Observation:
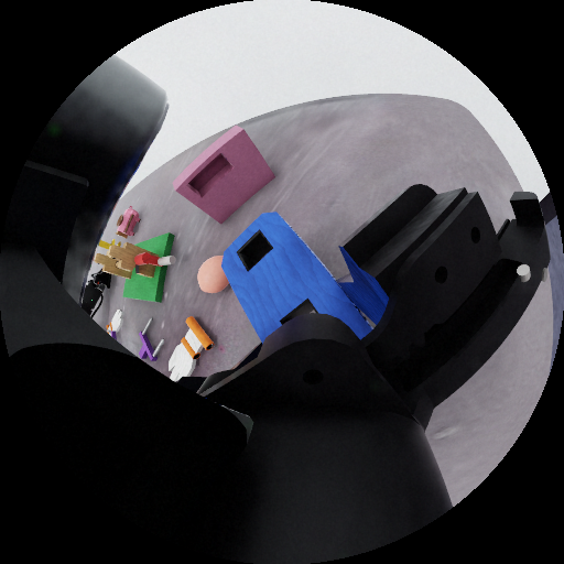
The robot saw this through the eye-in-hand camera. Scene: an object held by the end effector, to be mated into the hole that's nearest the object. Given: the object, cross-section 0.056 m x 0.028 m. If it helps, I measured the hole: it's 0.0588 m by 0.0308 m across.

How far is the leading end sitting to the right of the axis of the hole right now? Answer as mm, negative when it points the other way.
-5.7
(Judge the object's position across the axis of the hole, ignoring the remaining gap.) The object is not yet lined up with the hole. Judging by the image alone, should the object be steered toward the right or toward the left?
Toward the right
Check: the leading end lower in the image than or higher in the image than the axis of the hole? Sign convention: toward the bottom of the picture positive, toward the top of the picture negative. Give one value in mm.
-7.5
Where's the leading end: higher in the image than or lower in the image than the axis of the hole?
higher
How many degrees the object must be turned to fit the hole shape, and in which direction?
5.3° clockwise
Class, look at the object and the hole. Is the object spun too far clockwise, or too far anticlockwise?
anticlockwise
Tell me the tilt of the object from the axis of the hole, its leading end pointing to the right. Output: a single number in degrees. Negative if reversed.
1.0
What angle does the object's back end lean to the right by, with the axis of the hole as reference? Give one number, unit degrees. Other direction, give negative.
-1.0
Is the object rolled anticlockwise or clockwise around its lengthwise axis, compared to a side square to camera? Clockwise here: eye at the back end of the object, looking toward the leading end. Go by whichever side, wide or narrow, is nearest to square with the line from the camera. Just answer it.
anticlockwise
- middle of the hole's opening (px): [210, 175]
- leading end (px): [252, 239]
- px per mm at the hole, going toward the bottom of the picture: 0.7
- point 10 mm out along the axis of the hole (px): [212, 178]
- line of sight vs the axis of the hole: 28.9 degrees
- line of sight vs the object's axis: 51.0 degrees
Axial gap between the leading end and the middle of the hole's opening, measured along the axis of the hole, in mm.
Unclear at this size: roughly 113 to 141 mm. A closer look would settle it.
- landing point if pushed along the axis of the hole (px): [205, 172]
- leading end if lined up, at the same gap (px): [260, 242]
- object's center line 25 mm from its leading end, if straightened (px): [269, 261]
